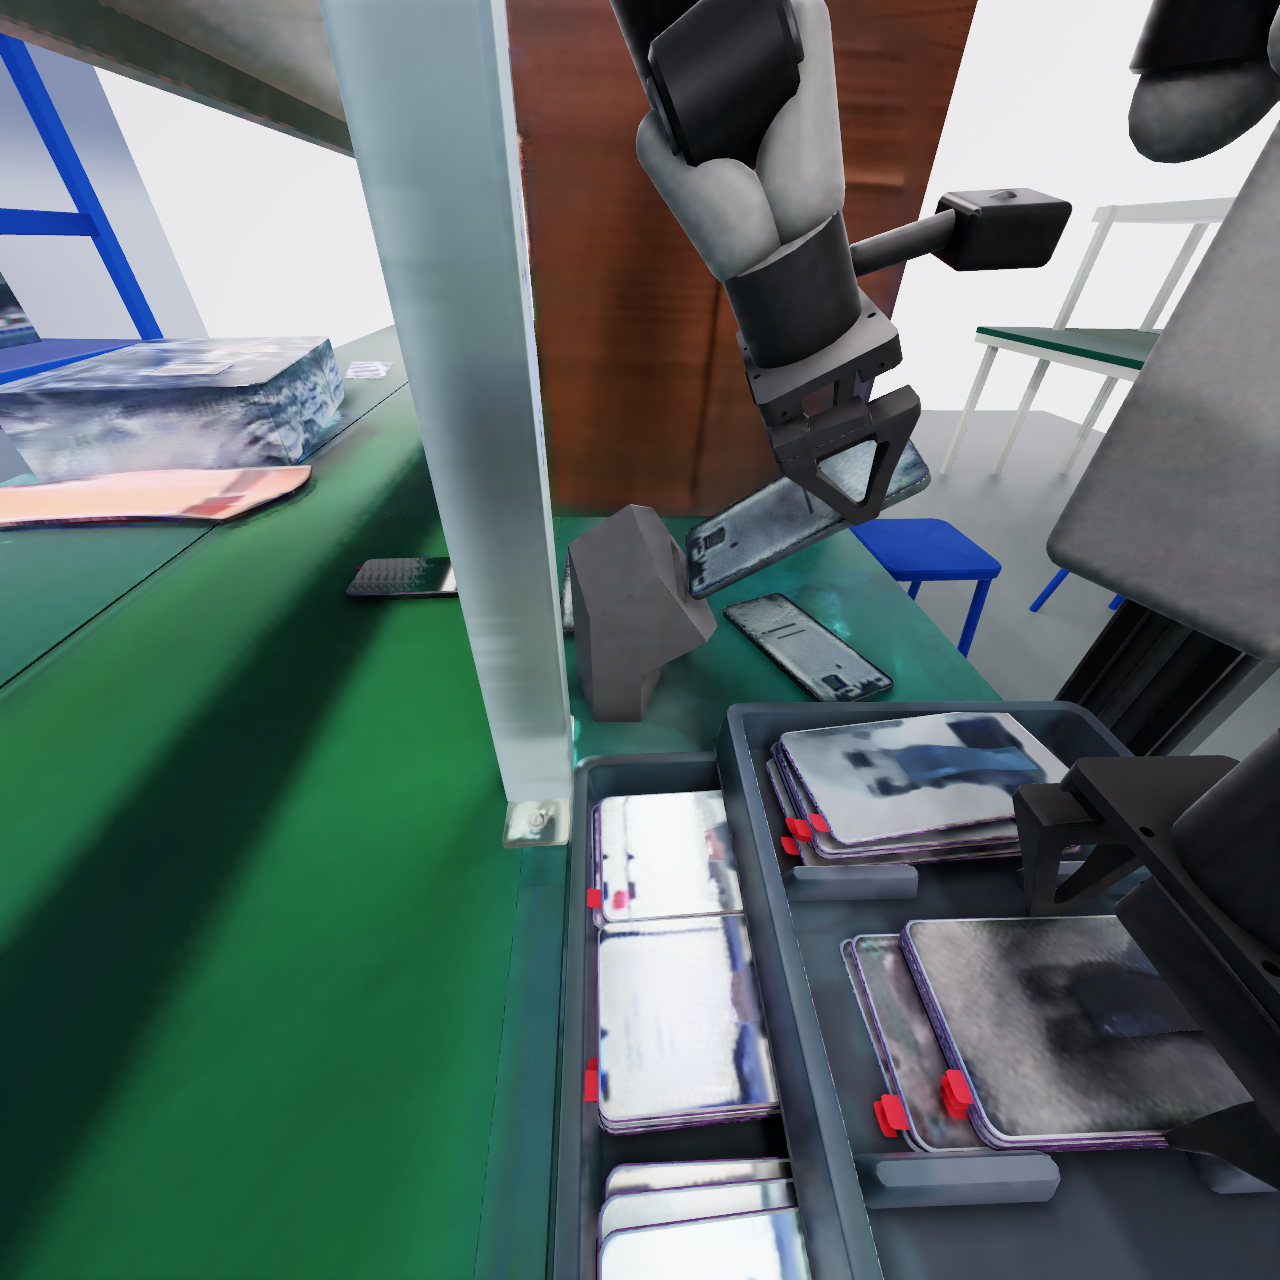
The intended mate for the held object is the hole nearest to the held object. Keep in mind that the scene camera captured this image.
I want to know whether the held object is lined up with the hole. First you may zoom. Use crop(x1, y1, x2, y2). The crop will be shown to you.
crop(620, 340, 980, 700)
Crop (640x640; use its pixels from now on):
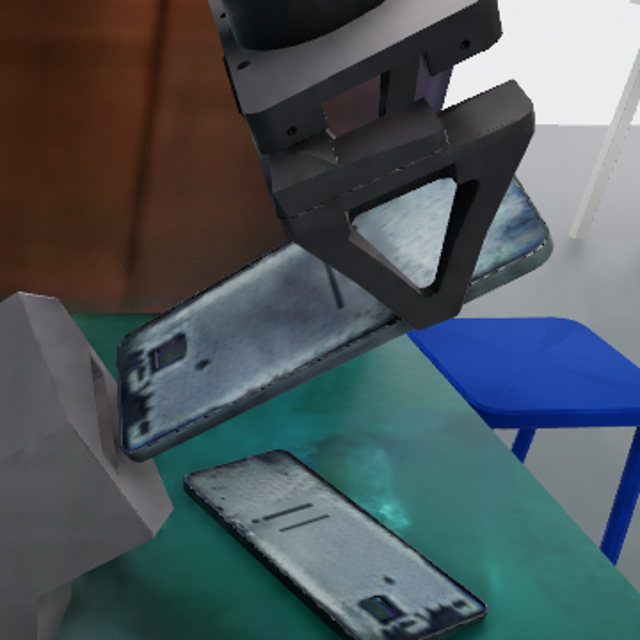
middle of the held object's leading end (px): (121, 401)
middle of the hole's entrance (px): (103, 409)
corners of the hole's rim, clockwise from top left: (89, 354), (103, 374), (118, 472), (102, 450)
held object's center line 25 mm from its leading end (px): (172, 374)
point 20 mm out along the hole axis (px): (143, 385)
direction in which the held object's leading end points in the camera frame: [-0.79, 0.38, 0.48]
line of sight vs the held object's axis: 70 degrees
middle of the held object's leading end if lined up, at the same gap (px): (119, 399)
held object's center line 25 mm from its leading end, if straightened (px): (173, 371)
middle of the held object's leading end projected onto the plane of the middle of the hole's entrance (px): (105, 410)

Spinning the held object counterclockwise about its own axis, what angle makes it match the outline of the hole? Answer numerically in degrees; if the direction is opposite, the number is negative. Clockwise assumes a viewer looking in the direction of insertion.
-8

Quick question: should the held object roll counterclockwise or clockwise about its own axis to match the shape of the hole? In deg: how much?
8 degrees clockwise

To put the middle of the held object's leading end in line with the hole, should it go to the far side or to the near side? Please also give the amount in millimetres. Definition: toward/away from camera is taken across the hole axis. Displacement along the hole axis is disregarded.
Hard to tell from this view: probably between 11 mm to the near side and 4 mm to the far side. A closer look or another angle would help.

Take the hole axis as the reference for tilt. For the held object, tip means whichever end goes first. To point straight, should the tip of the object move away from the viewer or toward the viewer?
toward

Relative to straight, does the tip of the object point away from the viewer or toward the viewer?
away

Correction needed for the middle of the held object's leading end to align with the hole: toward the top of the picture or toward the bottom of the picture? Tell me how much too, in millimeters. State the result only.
1 mm up

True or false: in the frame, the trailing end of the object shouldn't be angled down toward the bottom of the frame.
True
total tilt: 10 degrees
